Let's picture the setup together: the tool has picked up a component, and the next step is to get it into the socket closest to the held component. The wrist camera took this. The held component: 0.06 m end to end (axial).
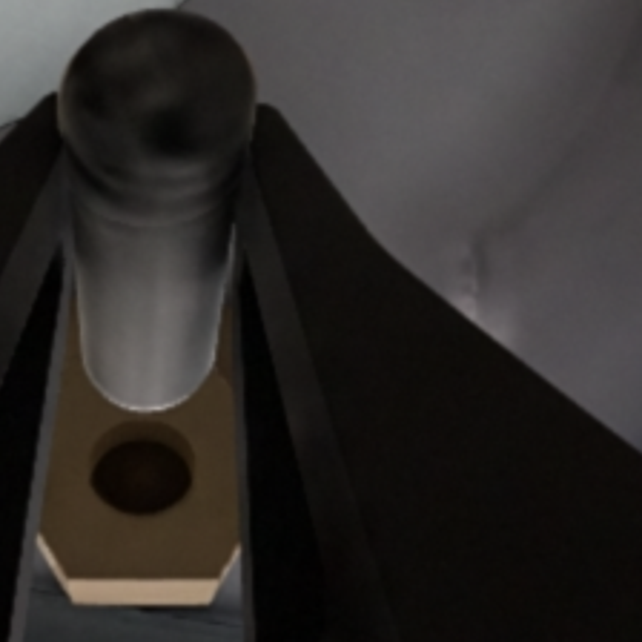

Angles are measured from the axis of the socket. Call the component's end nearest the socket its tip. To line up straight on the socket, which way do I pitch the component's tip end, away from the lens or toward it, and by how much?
Away from the lens, 4°
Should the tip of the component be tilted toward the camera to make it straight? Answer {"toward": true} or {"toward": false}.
{"toward": false}
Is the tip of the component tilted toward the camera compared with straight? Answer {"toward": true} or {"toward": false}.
{"toward": true}
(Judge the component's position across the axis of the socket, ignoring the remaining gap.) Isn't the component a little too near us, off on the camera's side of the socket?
Yes
